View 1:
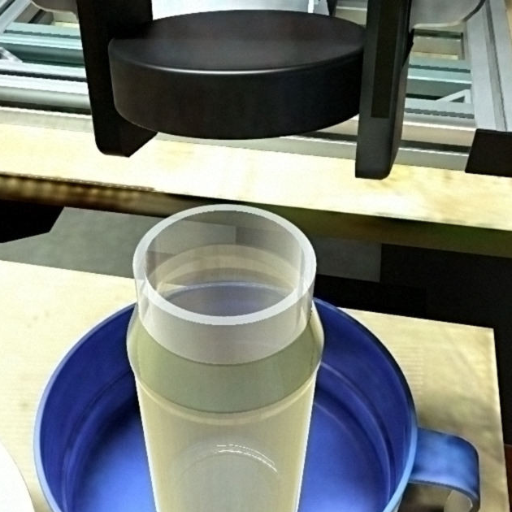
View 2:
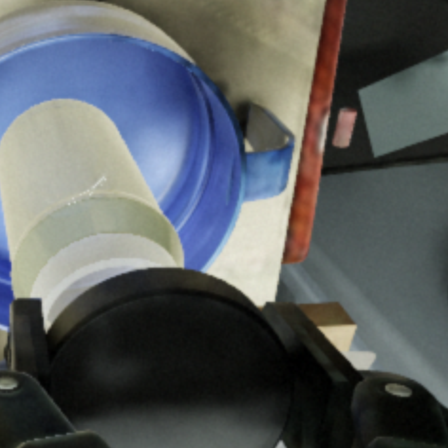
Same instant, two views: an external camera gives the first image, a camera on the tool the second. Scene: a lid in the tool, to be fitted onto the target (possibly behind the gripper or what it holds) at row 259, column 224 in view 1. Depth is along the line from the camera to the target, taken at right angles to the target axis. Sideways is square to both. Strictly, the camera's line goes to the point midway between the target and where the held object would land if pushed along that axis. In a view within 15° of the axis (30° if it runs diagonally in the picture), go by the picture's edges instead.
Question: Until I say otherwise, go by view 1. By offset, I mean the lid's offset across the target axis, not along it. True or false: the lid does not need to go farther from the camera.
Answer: True

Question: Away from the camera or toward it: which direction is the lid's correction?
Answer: Toward the camera.

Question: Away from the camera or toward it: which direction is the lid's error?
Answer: Away from the camera.

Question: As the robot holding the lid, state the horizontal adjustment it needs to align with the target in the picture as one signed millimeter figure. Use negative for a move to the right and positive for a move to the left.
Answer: +4 mm

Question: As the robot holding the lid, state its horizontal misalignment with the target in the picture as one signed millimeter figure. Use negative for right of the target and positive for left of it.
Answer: -4 mm

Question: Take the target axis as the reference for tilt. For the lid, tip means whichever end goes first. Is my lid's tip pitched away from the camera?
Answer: No.

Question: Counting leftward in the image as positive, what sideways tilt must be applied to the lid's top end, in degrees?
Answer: -2°
